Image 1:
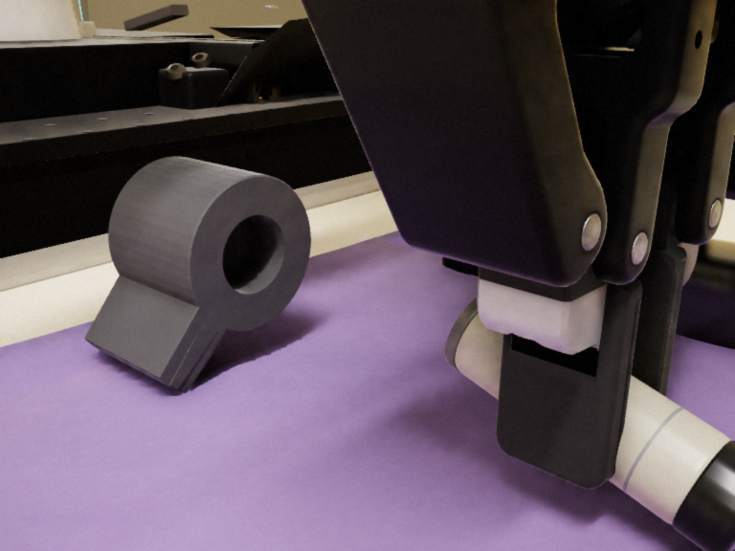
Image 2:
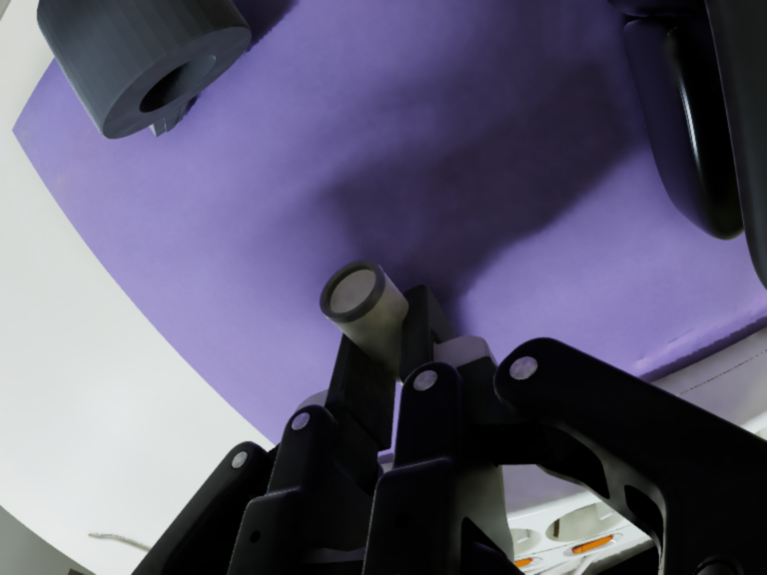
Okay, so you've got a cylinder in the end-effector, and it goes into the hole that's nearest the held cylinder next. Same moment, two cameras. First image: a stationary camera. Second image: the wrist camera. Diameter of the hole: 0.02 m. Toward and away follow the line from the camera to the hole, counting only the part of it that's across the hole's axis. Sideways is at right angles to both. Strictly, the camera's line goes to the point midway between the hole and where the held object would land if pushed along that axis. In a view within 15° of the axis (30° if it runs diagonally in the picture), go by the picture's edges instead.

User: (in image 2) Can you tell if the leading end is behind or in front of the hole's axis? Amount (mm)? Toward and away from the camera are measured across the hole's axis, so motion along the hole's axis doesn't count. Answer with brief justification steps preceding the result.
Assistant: Image 2: leading end at (348, 286), hole at (177, 84)
Image 1: leading end at (473, 326), hole at (254, 254)
Let g be the gap along the axis, d the offset away from image 2's camera, and s the offset to the right in image 2
s ≈ 5.4 mm
In image 2 it looks 59.6 mm out along the axis: 0.96 g + 0.29 d - 0.01 s = 59.6
In image 1 it looks 0.5 mm across the axis (down is positive): 1.0 d + 0.02 s = 0.5
Solving: g = 62.0 mm, d = 0.4 mm
So: 0.4 mm behind
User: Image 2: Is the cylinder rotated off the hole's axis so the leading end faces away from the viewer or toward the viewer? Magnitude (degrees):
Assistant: 15° toward
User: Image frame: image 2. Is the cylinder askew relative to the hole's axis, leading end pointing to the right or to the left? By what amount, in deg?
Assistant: 6° left
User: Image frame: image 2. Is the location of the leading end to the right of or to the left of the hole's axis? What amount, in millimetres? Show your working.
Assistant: Leading end at (348, 286), hole at (177, 84)
Gap along the axis ≈ 62.3 mm
Pushed straight in, it lands at (198, 70)
Its miss has a component of 24.7 px to the right
Scale that way ≈ 4.6 px/mm
Offset = 24.7 / 4.6 = 5.4 mm
So: 5.4 mm right
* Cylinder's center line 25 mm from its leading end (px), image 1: (575, 396)
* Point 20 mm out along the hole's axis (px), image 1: (311, 272)
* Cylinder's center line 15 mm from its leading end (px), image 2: (379, 320)
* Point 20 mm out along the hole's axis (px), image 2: (225, 154)
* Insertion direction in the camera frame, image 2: [-0.51, -0.76, -0.41]
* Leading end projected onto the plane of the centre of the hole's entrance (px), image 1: (269, 261)
